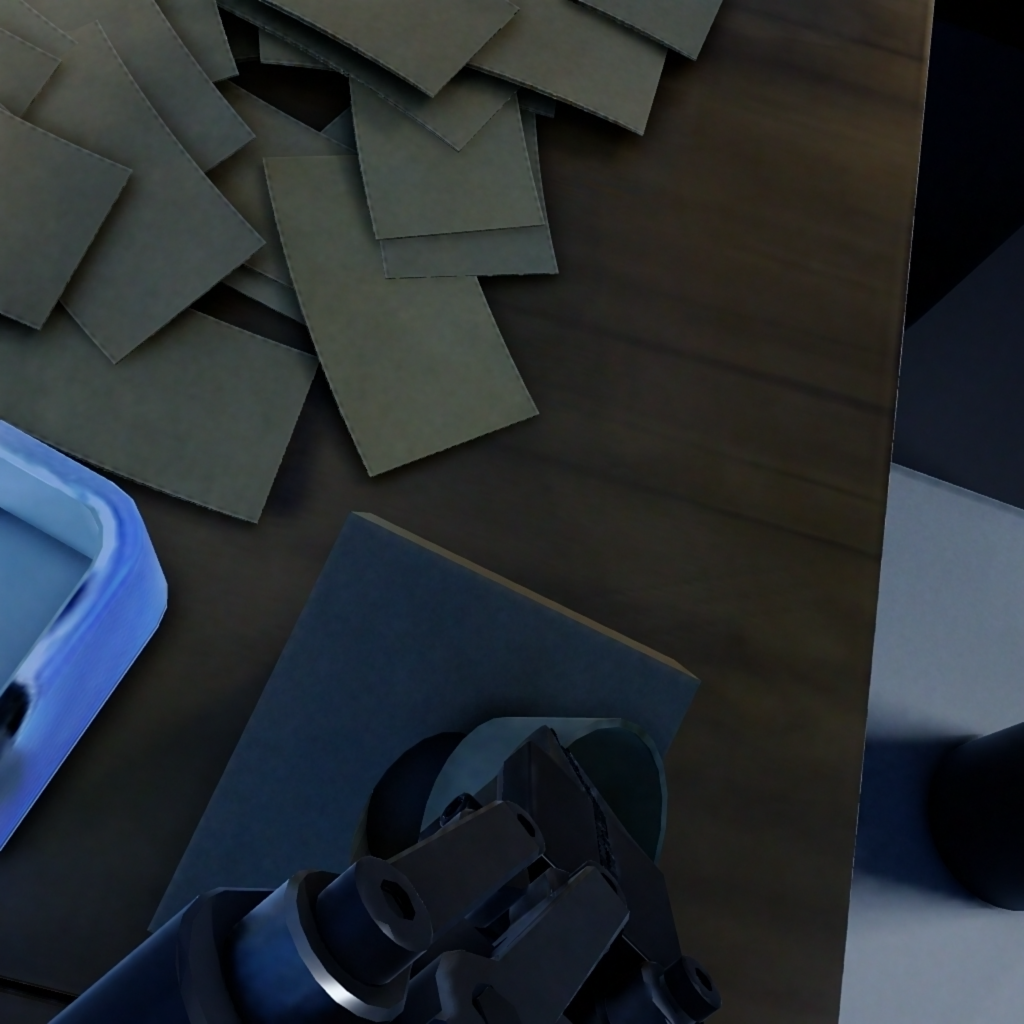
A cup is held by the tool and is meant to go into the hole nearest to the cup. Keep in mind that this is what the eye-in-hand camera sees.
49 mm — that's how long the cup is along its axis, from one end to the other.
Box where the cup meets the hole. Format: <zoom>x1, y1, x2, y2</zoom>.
<zoom>220, 514, 730, 1024</zoom>
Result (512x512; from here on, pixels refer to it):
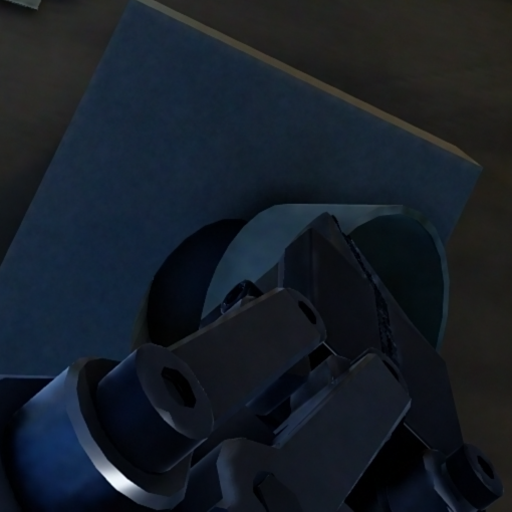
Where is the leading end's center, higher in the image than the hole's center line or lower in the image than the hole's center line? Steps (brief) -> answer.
Leading end at (260, 294), hole at (203, 316)
Gap along the axis ≈ 11.3 mm
Pushed straight in, it lands at (260, 280)
Its miss has a component of 35.4 px up in the image
Scale that way ≈ 4.99 px/mm
Offset = 35.4 / 4.99 = 7.1 mm
Answer: Higher
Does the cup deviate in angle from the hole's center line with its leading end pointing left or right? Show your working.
Leading end at (260, 294)
10 mm back along its center line: (277, 303)
If it were straight, that would be at (259, 308)
The difference has a component of 18.7 px right
At about 5.48 px/mm, that's 18.7 / 5.48 = 3.4 mm
Its rear end leans asin(3.4 / 10) = 20° that way, so its leading end points left
Answer: Left
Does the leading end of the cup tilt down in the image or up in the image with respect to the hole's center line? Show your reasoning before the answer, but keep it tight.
Leading end at (260, 294)
10 mm back along its center line: (277, 303)
If it were straight, that would be at (259, 308)
The difference has a component of 4.2 px up in the image
At about 5.49 px/mm, that's 4.2 / 5.49 = 0.8 mm
Its rear end leans asin(0.8 / 10) = 5° that way, so its leading end points down in the image
Answer: Down
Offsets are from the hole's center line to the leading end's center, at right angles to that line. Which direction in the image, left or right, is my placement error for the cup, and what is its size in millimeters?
Right, 11.5 mm
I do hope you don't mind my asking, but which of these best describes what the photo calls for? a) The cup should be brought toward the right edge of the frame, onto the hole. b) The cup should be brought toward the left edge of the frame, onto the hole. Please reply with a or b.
b
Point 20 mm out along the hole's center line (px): (196, 345)
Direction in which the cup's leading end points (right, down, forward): [-0.35, 0.09, 0.93]
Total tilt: 20 deg
